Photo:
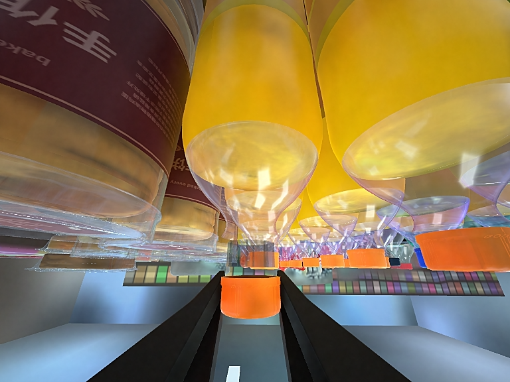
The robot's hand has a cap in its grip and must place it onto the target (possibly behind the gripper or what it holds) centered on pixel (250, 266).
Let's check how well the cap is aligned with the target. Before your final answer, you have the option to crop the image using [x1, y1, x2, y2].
[200, 260, 300, 360]
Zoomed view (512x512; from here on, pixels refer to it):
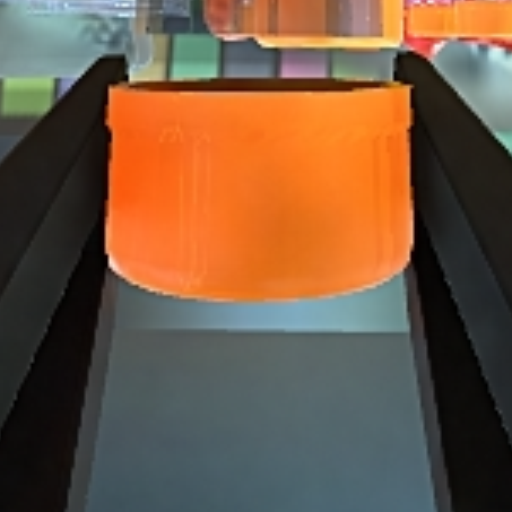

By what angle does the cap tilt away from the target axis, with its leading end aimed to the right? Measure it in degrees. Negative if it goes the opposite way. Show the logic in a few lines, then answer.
Leading end at (260, 84)
10 mm back along its center line: (260, 193)
If it were straight, that would be at (258, 193)
The difference has a component of 1.5 px to the right
At about 9.91 px/mm, that's 1.5 / 9.91 = 0.2 mm
Its tail end leans asin(0.2 / 10) = 1° that way, so its leading end points to the left
Final answer: -1

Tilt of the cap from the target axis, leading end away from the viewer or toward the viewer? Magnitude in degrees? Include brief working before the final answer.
Leading end at (260, 84)
10 mm back along its center line: (260, 193)
If it were straight, that would be at (258, 193)
The difference has a component of 0.1 px away from the viewer
At about 1.56 px/mm, that's 0.1 / 1.56 = 0.1 mm
Its tail end leans asin(0.1 / 10) = 1° that way, so its leading end points toward the viewer
Final answer: toward, 1°
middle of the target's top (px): (256, 35)
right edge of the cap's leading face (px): (410, 83)
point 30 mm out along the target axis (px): (249, 387)
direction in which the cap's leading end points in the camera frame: [0.00, -0.92, 0.38]
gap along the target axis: 4.7 mm
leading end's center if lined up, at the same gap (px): (255, 85)
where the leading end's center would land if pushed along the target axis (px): (261, 35)
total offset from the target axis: 2.1 mm
